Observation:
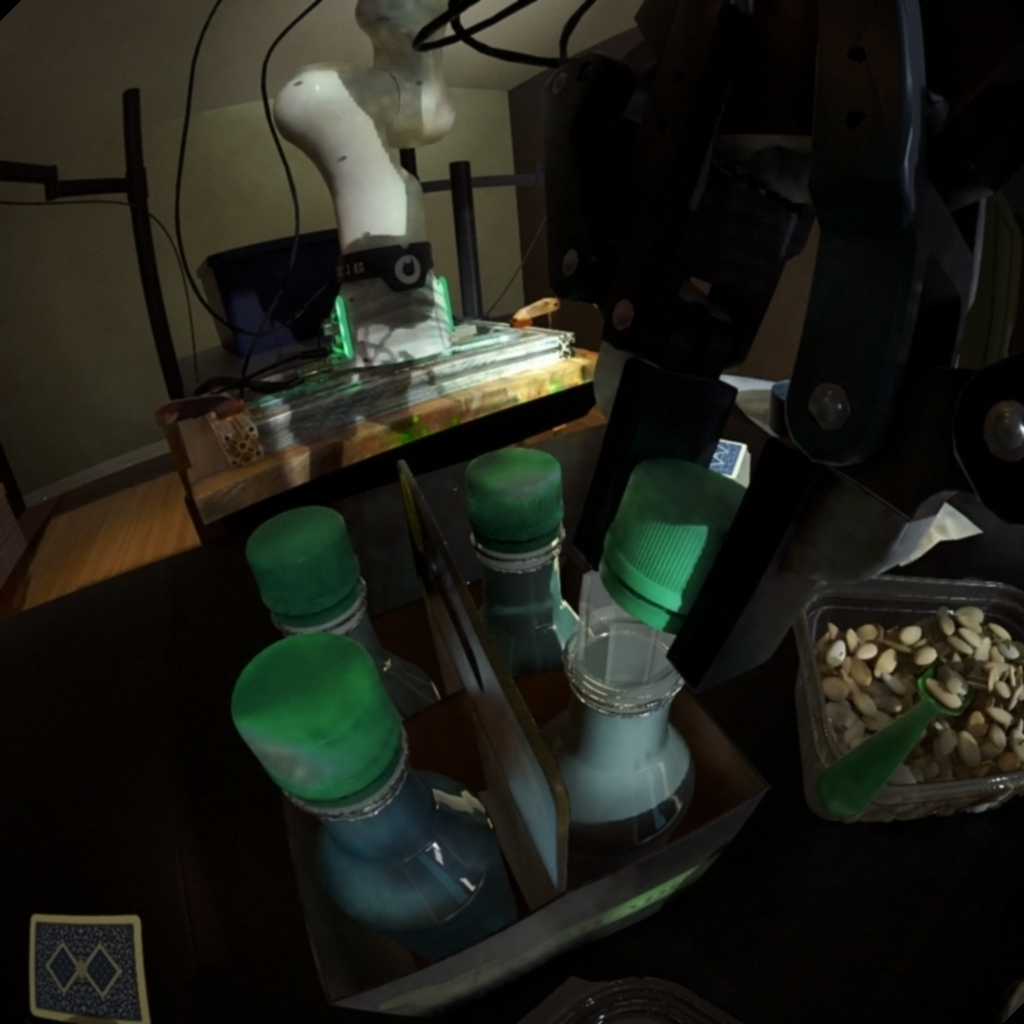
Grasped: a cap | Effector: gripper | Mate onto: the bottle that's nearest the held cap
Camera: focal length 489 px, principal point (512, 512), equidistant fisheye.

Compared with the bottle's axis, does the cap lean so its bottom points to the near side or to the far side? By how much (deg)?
near side, 6.6°
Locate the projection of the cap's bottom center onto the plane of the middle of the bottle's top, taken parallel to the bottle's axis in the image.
(664, 602)
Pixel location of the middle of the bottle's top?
(634, 591)
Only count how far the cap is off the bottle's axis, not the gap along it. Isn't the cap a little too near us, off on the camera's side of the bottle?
Yes
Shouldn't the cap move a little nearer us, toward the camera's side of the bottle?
No
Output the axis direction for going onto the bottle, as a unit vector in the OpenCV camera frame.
[0.07, 0.85, 0.52]
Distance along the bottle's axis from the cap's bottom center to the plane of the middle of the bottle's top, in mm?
3 mm
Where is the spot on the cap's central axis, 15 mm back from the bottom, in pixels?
(700, 513)
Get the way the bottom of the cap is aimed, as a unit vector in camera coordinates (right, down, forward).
[-0.21, 0.85, 0.48]
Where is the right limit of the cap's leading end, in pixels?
(731, 610)
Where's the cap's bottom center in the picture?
(666, 587)
